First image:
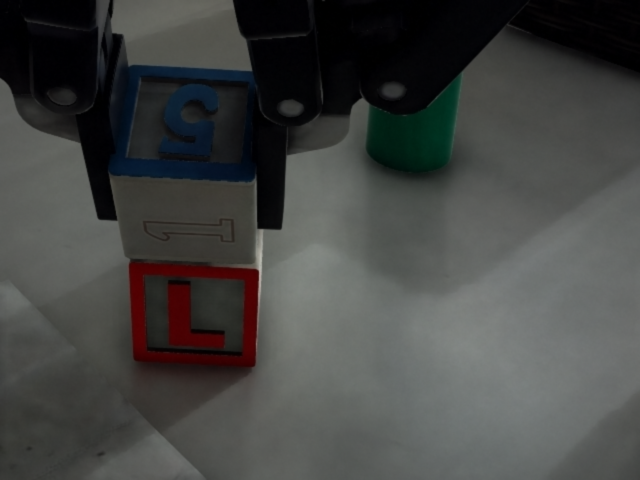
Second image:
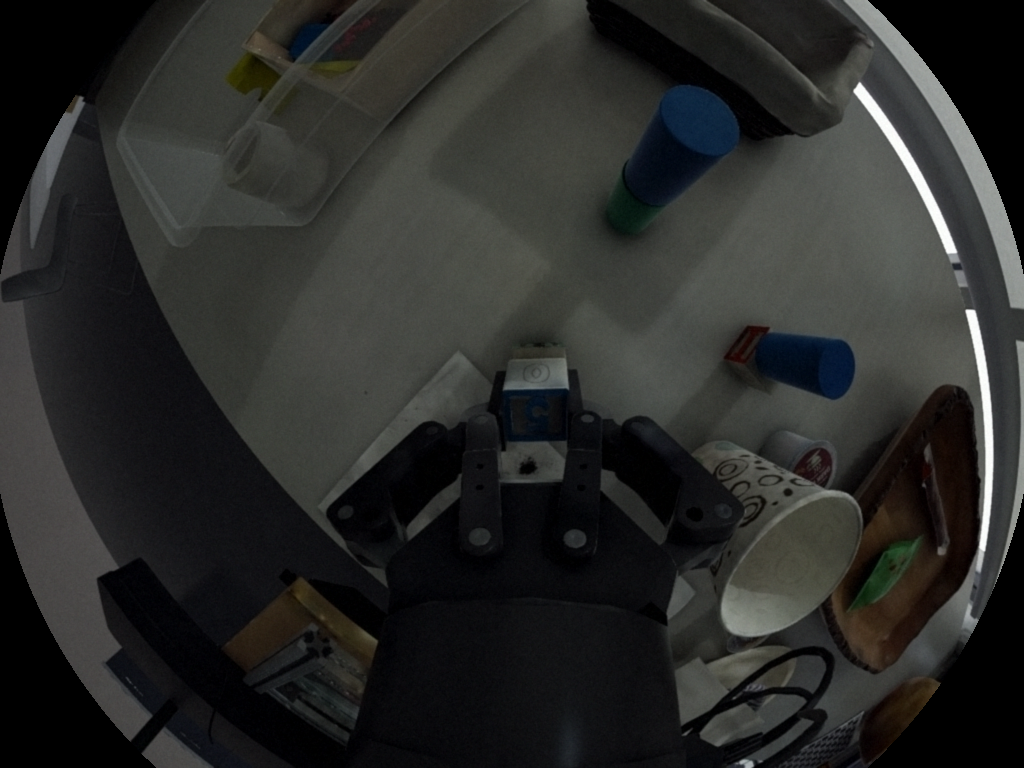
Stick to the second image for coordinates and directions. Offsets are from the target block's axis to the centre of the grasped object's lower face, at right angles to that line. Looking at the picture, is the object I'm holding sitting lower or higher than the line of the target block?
lower
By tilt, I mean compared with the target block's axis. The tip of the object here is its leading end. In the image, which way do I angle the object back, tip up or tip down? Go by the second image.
Tip down
